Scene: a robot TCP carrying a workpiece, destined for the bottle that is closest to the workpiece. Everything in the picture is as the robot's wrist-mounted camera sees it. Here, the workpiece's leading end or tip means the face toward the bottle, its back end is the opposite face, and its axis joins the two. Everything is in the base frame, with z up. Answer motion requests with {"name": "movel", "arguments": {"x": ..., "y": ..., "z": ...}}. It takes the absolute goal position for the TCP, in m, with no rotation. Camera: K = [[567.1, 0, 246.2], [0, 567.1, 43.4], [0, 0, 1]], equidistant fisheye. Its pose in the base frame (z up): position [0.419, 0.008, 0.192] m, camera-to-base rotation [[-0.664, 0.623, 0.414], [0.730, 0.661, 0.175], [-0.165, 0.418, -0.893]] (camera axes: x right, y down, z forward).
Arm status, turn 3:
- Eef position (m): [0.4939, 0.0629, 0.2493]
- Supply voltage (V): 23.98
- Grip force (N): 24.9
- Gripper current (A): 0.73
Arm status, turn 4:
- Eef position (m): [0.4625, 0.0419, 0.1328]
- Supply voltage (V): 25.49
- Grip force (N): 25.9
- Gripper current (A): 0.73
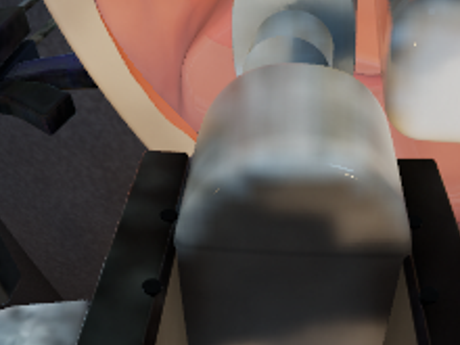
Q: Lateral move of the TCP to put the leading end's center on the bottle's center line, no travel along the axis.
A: {"name": "movel", "arguments": {"x": 0.4657, "y": 0.0385, "z": 0.1328}}
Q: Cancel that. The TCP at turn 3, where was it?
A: [0.4939, 0.0629, 0.2493]
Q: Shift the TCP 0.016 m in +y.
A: {"name": "movel", "arguments": {"x": 0.4625, "y": 0.0579, "z": 0.1328}}
